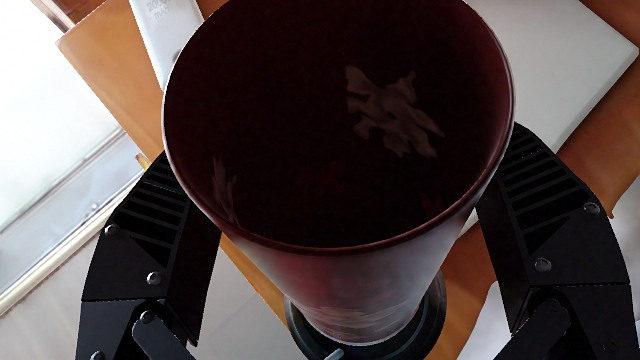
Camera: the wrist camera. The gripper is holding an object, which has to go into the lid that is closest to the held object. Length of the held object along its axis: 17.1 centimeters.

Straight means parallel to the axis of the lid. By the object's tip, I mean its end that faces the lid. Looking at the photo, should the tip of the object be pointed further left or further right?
It should be pointed further right.
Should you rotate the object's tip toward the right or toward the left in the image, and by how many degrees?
Toward the right, 4°
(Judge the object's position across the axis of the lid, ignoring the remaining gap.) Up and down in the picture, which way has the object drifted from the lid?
Up
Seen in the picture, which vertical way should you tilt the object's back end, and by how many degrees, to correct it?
Down, 7°
